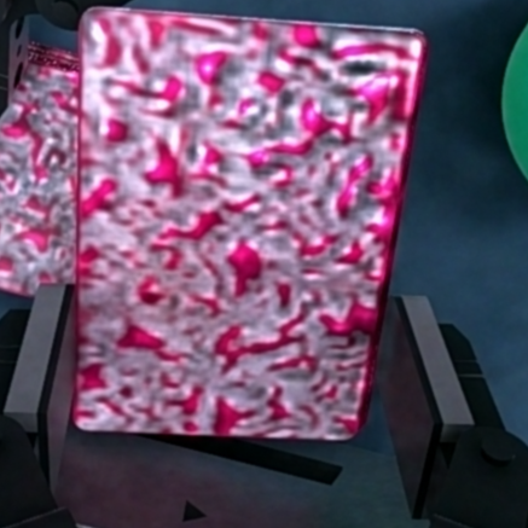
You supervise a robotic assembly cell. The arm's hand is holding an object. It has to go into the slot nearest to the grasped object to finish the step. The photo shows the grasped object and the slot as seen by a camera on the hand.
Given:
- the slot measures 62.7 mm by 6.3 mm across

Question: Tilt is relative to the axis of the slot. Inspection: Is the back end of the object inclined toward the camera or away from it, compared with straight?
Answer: The back end is inclined 3.4° away from the camera.

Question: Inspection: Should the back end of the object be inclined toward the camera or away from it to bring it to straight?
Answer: The back end should be inclined 3.4° toward the camera.

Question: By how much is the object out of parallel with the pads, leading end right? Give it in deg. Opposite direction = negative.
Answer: -0.6
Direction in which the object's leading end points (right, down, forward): [-0.08, 0.91, 0.40]

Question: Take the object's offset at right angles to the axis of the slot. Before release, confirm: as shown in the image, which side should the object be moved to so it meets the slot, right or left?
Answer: Left

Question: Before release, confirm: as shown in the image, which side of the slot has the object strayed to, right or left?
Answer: Right
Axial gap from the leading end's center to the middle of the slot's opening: 5.6 mm

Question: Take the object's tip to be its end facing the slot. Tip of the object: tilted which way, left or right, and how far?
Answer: 11.4° to the right

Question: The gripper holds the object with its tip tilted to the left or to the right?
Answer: The tip is tilted to the right.

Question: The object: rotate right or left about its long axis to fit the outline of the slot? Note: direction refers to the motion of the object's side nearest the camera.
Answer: Left
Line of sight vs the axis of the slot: 45.2 deg
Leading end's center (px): (222, 433)
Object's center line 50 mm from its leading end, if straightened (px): (290, 241)

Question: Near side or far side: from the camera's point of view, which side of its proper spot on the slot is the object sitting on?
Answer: Near side

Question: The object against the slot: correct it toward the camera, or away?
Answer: away
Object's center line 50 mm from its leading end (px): (242, 221)
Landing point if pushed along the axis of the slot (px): (216, 452)
